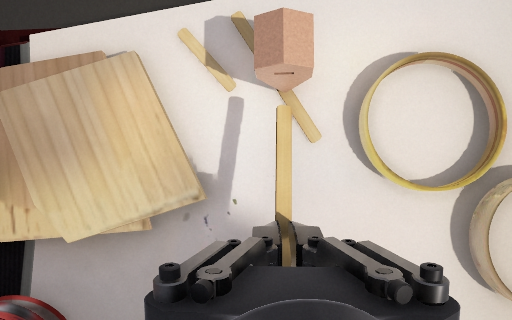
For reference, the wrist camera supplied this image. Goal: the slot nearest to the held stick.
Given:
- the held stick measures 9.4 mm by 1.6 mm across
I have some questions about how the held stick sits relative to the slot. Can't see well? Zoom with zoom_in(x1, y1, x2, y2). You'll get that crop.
zoom_in(220, 60, 330, 170)
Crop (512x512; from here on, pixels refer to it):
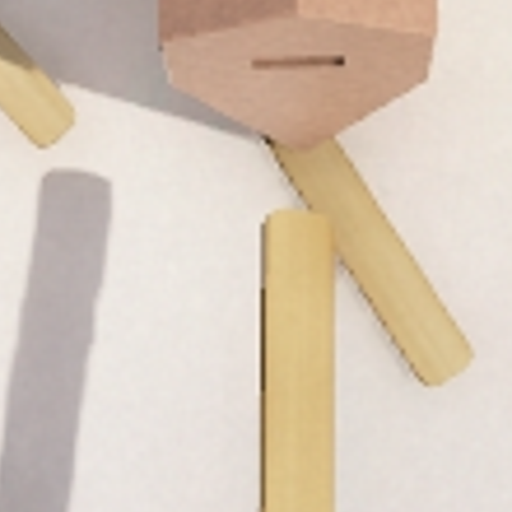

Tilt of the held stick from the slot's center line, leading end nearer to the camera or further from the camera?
further

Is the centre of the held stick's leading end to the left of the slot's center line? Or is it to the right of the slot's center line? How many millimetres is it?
0.2 mm left

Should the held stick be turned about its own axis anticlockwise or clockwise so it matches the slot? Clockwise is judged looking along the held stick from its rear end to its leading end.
anticlockwise
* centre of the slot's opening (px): [298, 62]
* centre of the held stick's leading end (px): [297, 212]
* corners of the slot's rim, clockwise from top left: [251, 58], [344, 56], [344, 66], [252, 68]
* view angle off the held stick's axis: 68 degrees
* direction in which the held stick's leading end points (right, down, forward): [0.02, -0.97, 0.26]
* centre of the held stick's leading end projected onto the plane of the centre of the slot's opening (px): [297, 62]
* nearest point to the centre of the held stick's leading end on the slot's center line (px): [299, 212]
